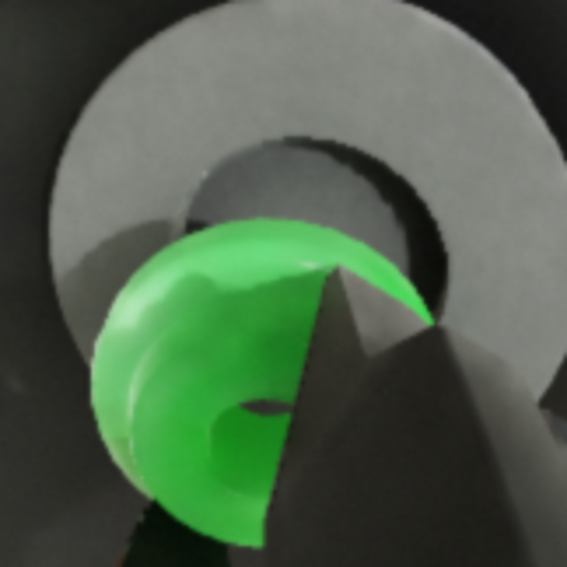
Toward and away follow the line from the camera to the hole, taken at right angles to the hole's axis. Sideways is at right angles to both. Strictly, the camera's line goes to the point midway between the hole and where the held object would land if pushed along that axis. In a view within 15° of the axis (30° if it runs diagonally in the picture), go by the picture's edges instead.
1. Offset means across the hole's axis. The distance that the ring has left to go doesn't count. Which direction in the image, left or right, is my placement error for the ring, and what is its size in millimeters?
Right, 0.6 mm
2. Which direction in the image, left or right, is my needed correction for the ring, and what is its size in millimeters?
Left, 0.6 mm
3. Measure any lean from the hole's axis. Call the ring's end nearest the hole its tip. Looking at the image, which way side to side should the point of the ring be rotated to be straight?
Right
